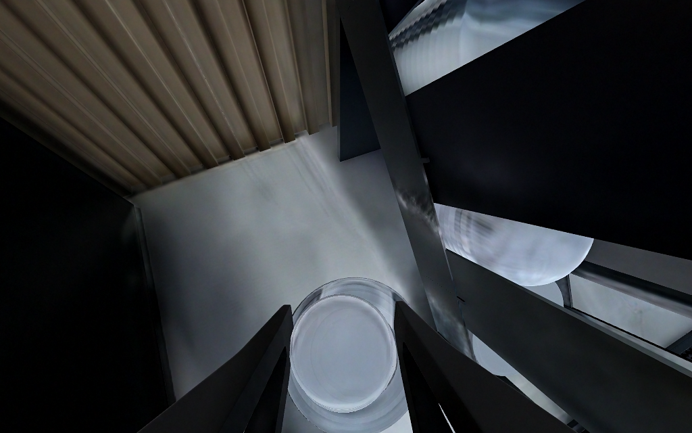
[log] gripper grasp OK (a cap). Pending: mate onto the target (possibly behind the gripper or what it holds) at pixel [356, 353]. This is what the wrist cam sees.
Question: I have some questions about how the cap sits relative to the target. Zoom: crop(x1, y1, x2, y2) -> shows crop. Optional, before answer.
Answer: crop(270, 263, 440, 433)
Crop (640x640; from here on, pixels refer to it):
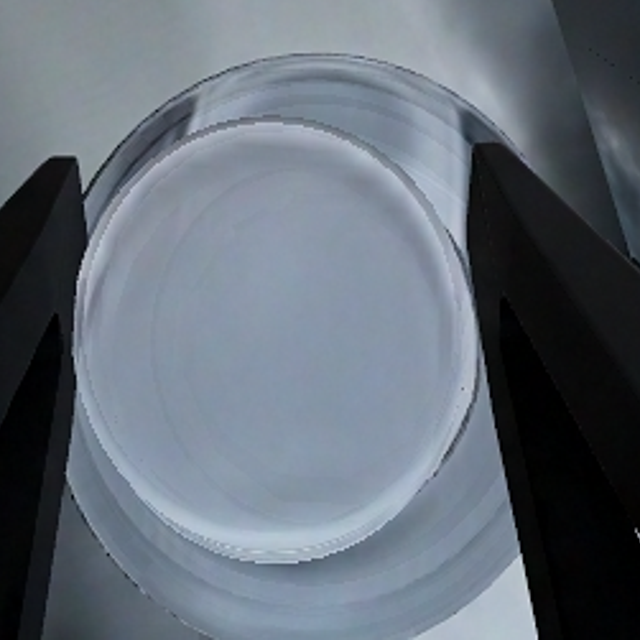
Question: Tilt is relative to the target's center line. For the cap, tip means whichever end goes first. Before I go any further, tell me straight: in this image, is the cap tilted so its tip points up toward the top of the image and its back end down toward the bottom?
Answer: No
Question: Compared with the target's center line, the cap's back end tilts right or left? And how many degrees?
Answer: 0 degrees
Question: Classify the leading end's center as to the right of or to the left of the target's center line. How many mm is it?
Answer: 5.5 mm left
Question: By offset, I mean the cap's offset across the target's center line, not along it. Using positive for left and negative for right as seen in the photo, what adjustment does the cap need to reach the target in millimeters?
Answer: -5.5 mm
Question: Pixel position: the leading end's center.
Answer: (277, 335)
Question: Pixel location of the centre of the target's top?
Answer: (324, 339)
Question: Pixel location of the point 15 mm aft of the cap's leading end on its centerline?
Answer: (280, 313)
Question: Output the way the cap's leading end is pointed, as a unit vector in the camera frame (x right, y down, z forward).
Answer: [-0.02, 0.56, 0.83]
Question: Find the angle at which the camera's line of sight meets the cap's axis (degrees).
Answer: 7
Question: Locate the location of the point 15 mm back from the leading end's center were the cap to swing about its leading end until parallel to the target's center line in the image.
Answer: (279, 341)
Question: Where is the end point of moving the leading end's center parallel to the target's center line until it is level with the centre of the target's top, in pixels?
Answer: (277, 333)
